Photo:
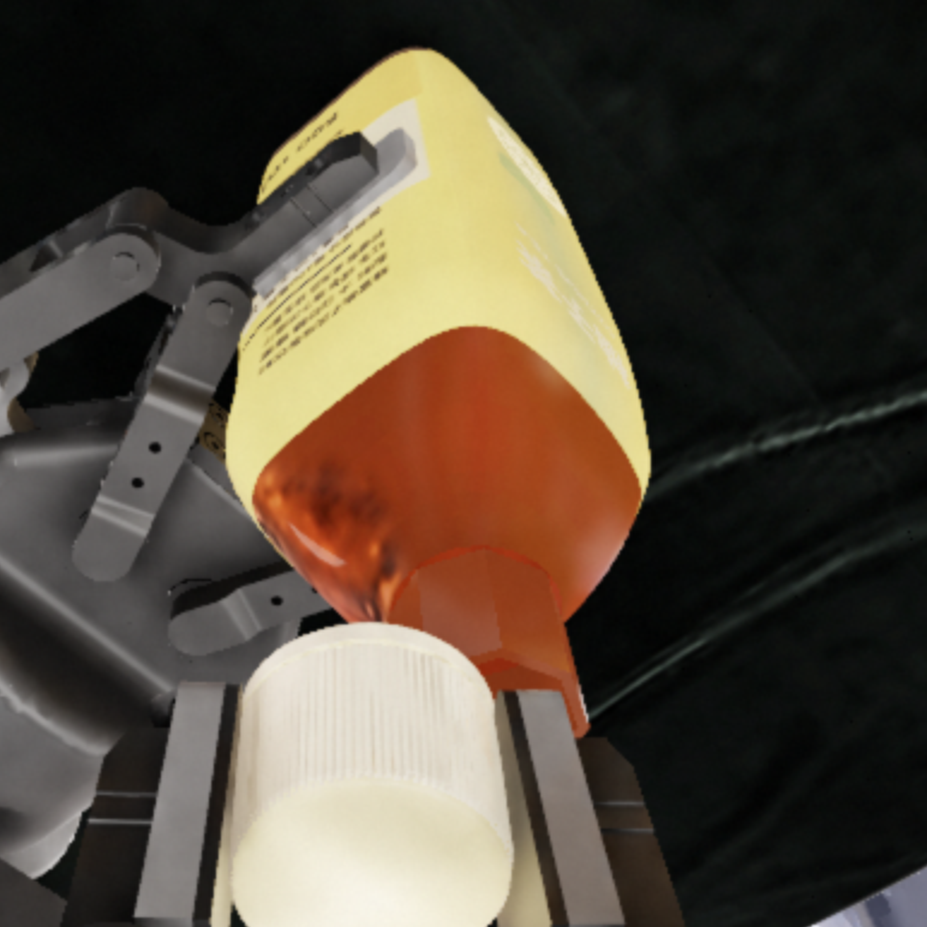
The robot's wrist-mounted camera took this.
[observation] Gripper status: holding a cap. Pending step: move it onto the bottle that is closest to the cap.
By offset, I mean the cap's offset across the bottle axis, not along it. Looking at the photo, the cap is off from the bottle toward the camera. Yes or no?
Yes
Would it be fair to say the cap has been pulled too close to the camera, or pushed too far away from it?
pulled
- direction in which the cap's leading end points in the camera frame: [-0.03, -0.51, 0.86]
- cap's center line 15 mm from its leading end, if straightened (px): [373, 813]
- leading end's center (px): [368, 720]
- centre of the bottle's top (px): [492, 726]
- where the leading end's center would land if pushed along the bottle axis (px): [367, 699]
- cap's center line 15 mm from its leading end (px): [371, 812]
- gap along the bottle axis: 3.8 mm
